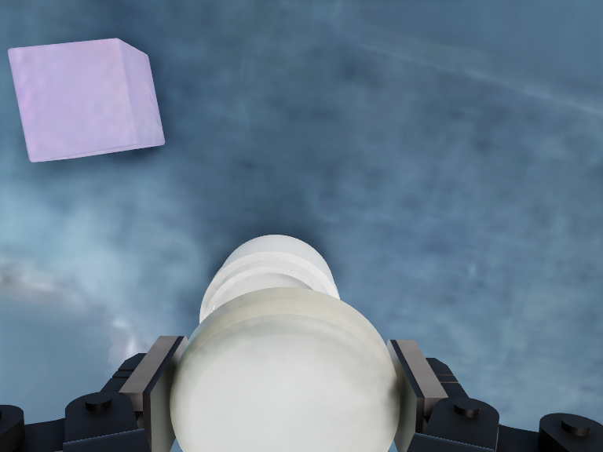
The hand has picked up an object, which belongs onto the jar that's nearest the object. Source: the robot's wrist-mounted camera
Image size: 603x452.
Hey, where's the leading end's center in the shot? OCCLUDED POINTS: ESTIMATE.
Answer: (286,386)
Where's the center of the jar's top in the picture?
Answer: (270,332)
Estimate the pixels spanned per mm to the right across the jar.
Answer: 3.1
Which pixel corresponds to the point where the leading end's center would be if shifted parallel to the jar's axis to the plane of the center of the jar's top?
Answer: (288,333)
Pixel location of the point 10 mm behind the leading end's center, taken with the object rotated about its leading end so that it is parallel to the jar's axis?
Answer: (285,404)
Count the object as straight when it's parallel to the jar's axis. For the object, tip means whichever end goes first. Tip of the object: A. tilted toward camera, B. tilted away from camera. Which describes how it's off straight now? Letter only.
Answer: A
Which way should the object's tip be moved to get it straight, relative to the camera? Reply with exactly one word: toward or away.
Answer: away
